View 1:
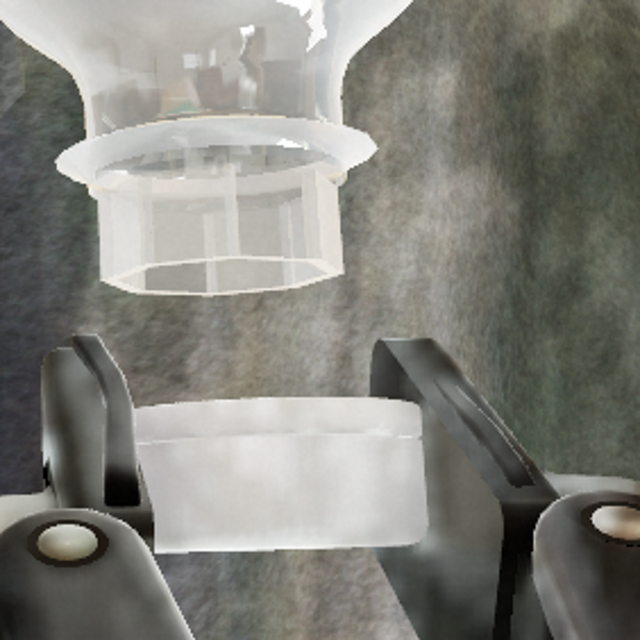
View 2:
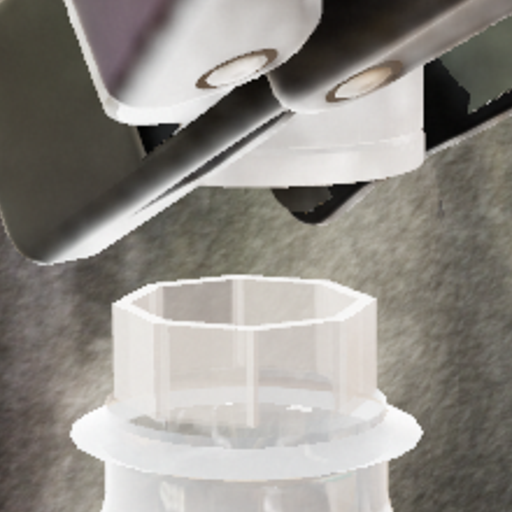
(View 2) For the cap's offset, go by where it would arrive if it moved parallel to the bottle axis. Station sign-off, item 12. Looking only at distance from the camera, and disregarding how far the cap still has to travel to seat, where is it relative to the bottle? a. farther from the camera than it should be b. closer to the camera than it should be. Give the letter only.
b
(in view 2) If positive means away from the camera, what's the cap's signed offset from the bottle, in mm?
-4.4 mm
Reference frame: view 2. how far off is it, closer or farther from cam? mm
closer, 4.4 mm
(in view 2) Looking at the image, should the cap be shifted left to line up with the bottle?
Yes
